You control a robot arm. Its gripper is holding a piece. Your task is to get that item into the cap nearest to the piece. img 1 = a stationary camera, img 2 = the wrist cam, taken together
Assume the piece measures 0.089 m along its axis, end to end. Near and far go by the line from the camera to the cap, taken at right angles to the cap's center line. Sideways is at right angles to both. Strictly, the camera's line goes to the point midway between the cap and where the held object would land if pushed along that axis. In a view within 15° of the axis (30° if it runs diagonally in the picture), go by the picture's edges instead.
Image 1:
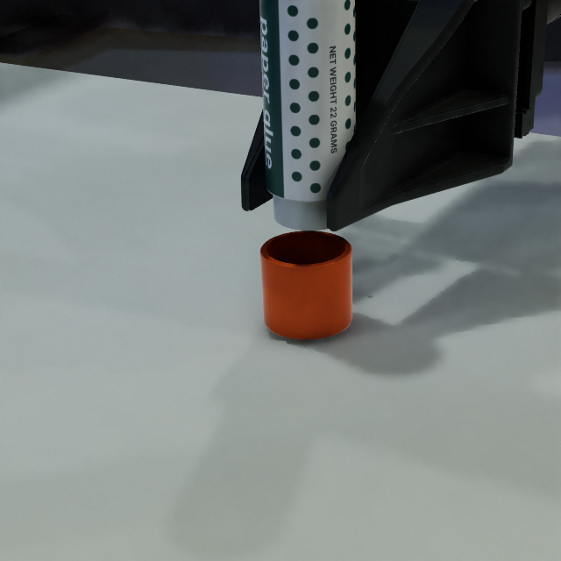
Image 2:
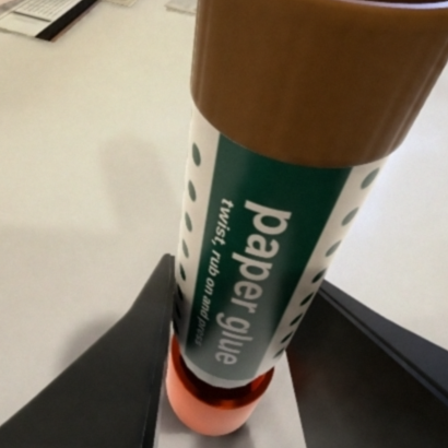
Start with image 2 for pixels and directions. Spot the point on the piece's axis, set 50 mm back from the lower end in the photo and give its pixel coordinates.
(264, 203)
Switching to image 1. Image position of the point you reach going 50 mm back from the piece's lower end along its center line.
(308, 58)
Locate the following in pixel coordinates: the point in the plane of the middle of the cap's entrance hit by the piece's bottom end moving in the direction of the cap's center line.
(312, 247)
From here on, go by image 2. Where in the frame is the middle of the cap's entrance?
(223, 348)
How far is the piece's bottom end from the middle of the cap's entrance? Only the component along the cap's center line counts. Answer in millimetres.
10.8 mm
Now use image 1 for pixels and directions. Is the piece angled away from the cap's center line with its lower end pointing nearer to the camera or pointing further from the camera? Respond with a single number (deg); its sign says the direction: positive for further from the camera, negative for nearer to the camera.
+1
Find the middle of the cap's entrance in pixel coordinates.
(305, 248)
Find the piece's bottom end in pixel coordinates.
(311, 215)
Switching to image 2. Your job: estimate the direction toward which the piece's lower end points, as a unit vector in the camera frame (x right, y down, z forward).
[-0.10, 0.75, 0.65]
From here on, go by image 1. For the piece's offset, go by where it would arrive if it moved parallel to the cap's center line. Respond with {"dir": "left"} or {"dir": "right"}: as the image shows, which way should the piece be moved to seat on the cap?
{"dir": "left"}
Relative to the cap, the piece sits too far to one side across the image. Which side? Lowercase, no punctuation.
right
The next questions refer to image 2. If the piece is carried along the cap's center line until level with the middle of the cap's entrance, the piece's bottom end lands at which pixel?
(218, 354)
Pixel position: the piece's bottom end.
(224, 336)
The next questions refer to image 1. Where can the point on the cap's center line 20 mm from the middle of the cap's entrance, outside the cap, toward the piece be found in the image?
(304, 188)
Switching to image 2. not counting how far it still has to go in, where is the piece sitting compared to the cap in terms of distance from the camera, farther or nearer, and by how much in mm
nearer, 2.0 mm
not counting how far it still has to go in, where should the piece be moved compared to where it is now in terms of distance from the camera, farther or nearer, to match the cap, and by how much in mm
farther, 2.0 mm
